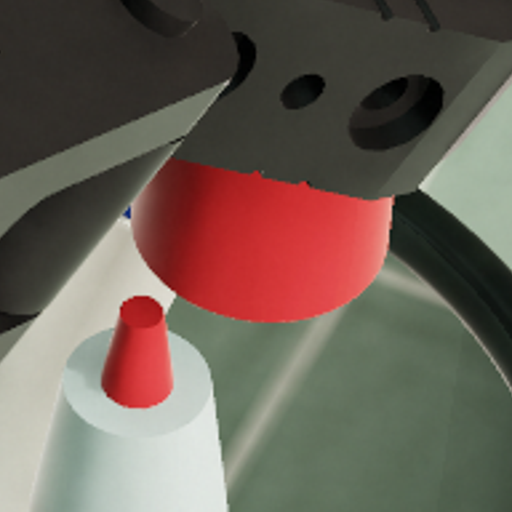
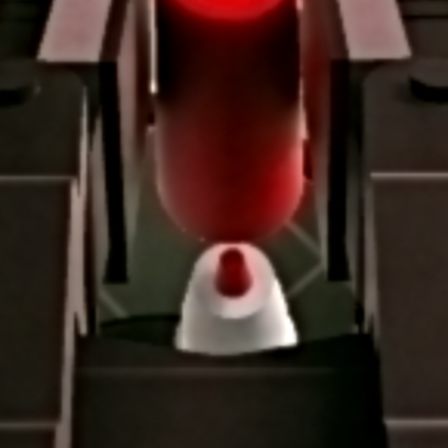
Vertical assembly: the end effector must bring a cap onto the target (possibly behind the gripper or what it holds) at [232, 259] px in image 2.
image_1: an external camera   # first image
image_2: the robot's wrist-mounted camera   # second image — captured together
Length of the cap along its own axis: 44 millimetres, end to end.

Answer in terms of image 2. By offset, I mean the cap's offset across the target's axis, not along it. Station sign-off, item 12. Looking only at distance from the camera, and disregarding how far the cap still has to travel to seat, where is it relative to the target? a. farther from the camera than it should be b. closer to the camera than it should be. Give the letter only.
a

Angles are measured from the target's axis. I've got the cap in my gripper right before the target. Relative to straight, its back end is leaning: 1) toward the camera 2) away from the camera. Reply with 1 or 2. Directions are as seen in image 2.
2

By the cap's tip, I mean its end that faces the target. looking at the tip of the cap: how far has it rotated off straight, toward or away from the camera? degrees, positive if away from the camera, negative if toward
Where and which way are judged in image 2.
-2.8°
